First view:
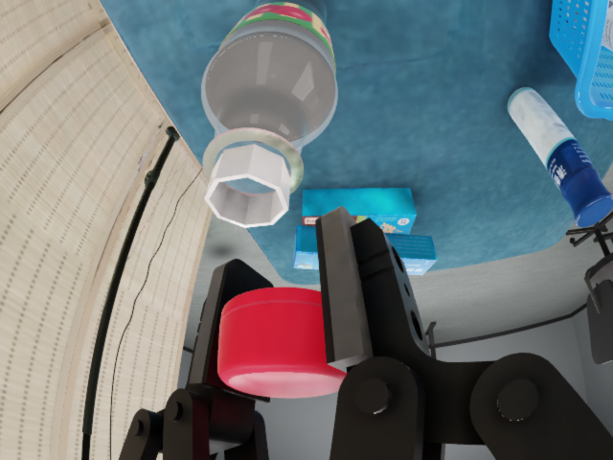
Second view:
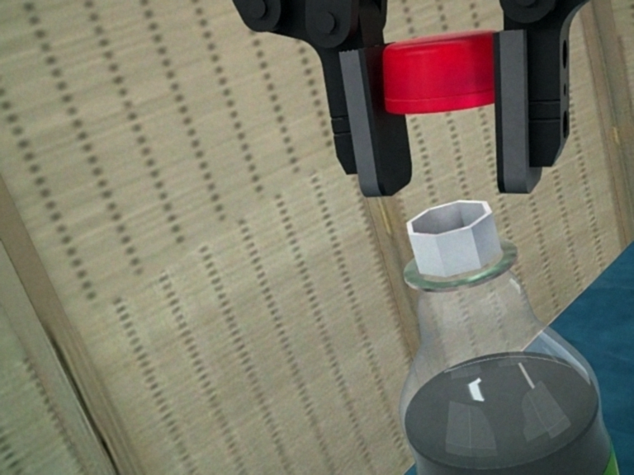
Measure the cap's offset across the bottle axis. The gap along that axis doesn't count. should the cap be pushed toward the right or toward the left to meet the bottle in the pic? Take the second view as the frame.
toward the left
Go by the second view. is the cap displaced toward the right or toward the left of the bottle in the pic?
toward the right
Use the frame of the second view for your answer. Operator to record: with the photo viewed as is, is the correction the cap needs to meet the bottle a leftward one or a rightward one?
Leftward
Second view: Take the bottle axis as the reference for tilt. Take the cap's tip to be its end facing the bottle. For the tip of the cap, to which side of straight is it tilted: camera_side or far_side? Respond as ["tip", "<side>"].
["tip", "camera_side"]
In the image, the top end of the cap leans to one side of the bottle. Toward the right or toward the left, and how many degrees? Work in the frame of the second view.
Toward the right, 8.9°
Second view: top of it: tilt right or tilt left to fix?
left
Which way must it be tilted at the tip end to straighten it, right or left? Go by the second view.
right
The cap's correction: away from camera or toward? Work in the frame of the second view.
Away from the camera.
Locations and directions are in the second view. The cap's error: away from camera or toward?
Toward the camera.
